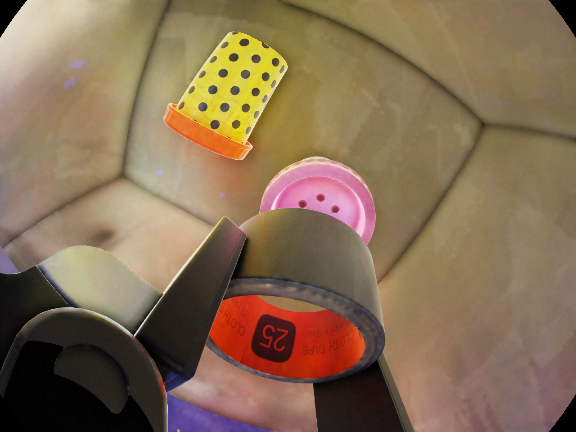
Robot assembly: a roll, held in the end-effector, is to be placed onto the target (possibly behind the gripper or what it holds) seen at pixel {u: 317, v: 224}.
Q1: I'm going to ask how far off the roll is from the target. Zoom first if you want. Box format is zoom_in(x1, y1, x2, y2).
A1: zoom_in(130, 60, 450, 380)
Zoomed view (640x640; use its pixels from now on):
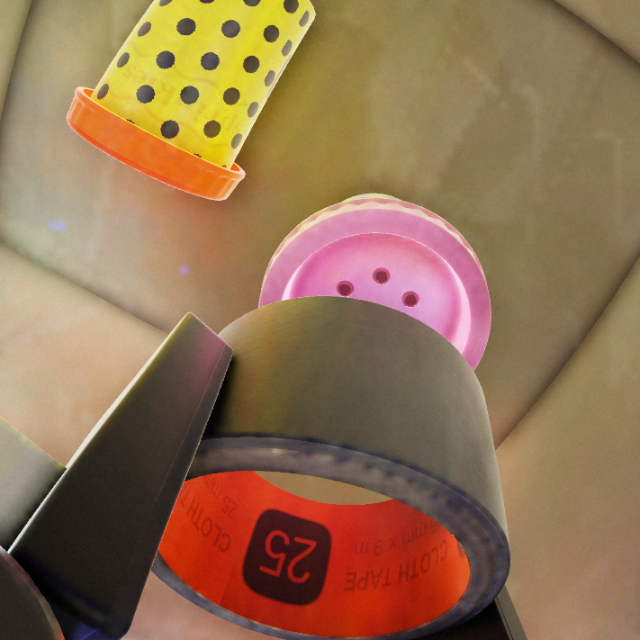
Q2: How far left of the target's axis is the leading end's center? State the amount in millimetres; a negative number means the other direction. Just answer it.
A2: 6.0
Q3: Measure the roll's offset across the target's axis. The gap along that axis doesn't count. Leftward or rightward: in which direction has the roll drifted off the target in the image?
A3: Leftward
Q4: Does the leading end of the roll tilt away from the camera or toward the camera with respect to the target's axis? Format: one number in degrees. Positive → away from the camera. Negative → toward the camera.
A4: -4
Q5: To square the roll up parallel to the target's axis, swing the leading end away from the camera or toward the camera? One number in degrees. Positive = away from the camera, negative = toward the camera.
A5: 4
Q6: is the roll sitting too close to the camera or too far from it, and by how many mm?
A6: too far from the camera, 2.0 mm
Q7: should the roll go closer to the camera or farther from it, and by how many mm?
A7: closer to the camera, 2.0 mm
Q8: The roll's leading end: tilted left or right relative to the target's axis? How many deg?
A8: Right, 3 degrees
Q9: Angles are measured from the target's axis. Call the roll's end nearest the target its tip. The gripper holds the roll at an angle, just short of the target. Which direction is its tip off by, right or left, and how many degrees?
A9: Right, 3 degrees
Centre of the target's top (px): [374, 328]
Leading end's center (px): [335, 428]
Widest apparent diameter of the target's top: 235 px
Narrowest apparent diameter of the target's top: 212 px
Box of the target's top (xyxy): [256, 211, 491, 423]
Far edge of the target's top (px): [367, 424]
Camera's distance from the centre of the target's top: 9.7 cm
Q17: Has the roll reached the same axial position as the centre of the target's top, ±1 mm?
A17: No
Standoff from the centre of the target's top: 30.8 mm
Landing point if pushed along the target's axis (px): [345, 336]
